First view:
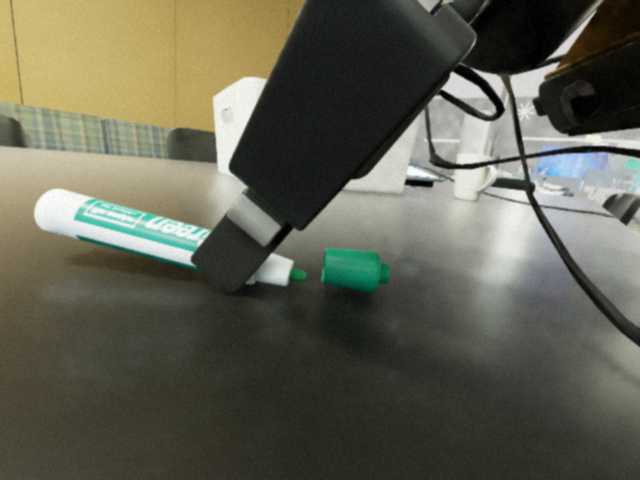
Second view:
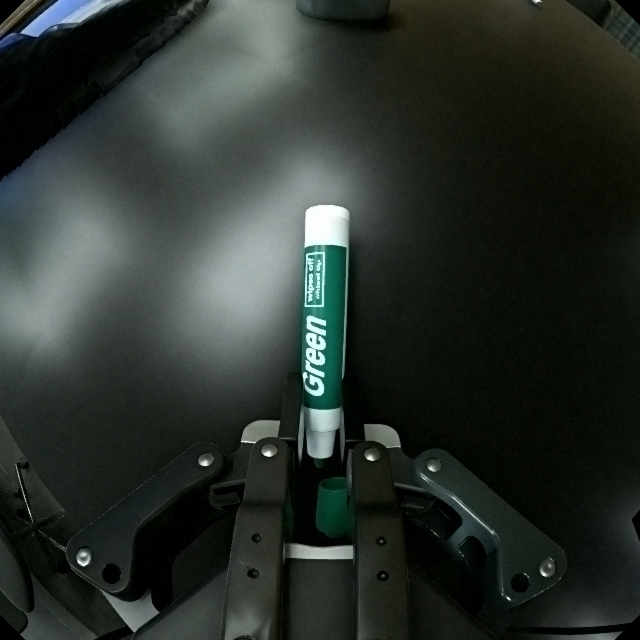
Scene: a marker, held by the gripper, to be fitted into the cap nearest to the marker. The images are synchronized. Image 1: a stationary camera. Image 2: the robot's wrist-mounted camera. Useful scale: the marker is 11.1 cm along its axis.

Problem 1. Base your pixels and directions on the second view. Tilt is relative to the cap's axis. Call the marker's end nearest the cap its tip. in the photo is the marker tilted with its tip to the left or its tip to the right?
left
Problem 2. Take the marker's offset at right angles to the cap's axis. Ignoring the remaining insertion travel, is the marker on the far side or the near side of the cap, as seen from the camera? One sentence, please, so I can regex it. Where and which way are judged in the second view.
It is on the far side.
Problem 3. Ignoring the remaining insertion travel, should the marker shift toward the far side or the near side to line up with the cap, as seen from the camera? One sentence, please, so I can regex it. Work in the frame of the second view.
It should shift toward the near side.
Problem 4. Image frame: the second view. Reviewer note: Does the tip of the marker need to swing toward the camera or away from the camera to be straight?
The tip needs to swing 8° toward the camera.
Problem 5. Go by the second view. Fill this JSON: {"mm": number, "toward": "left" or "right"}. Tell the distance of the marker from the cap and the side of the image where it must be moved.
{"mm": 7.4, "toward": "right"}
